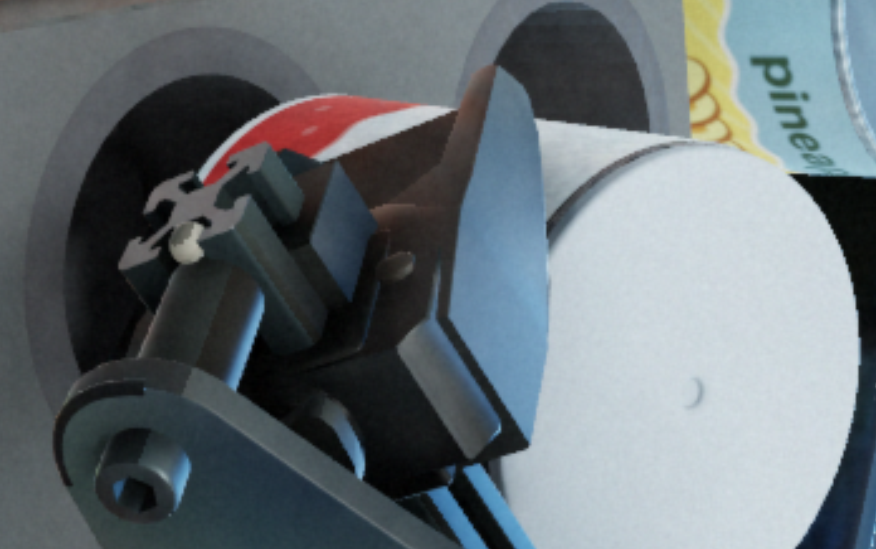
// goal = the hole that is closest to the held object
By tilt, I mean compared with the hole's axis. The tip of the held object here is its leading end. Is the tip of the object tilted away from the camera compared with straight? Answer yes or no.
yes
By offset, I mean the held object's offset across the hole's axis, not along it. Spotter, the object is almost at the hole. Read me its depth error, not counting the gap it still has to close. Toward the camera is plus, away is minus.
-4.5 mm
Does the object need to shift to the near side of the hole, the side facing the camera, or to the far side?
near
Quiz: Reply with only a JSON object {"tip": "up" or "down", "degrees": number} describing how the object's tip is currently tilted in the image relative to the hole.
{"tip": "up", "degrees": 6}
